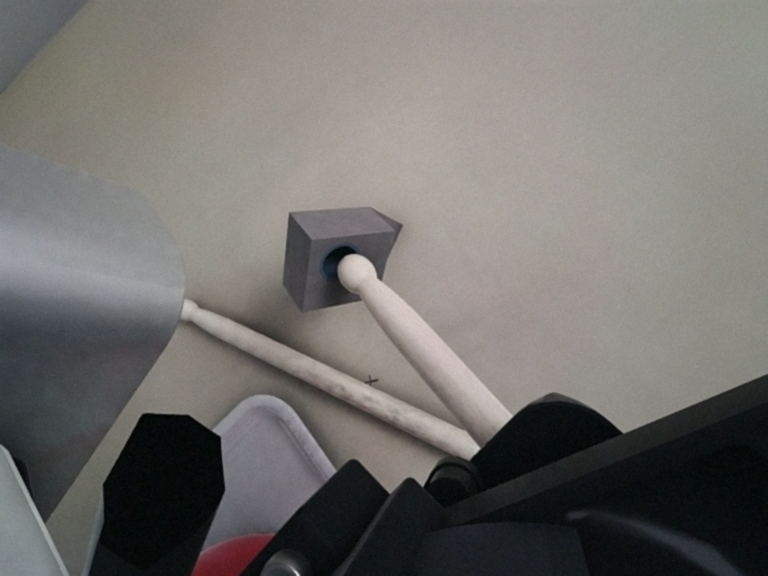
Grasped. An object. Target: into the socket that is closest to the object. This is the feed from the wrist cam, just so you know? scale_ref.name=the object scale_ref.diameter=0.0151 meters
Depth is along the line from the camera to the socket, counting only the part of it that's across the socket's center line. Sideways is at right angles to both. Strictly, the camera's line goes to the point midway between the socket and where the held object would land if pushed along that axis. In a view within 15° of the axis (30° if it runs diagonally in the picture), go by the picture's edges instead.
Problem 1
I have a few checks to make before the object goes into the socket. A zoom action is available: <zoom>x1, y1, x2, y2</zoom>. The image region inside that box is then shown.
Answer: <zoom>300, 210, 440, 350</zoom>
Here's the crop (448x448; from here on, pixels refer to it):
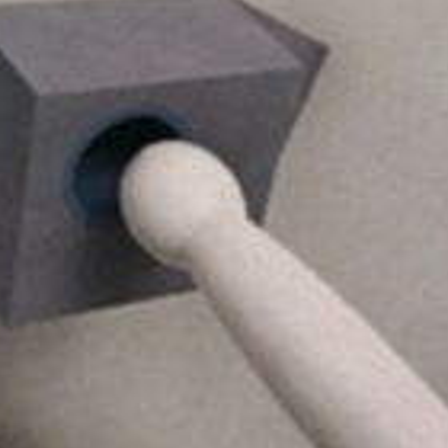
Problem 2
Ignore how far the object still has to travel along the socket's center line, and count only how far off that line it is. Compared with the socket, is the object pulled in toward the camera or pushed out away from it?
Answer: Pulled in
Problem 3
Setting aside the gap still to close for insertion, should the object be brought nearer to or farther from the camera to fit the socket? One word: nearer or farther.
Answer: farther
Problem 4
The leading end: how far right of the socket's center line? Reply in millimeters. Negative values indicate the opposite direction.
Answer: 2.2
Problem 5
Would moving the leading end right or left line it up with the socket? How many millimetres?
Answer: left, 2.2 mm
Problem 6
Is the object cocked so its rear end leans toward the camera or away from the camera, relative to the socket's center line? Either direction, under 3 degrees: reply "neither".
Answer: away
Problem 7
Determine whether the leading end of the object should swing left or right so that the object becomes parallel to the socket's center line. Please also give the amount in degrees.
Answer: 0 degrees
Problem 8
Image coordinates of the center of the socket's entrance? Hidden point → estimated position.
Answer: (128, 168)
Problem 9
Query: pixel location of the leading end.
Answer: (143, 161)
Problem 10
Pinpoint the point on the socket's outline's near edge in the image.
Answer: (98, 133)
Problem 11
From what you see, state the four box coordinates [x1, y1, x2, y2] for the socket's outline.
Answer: [72, 115, 182, 219]
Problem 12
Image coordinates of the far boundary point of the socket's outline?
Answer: (157, 201)
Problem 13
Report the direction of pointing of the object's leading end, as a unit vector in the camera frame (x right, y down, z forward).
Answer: [-0.57, -0.62, 0.54]
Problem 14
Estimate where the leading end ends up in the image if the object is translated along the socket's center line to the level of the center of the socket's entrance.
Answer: (134, 150)
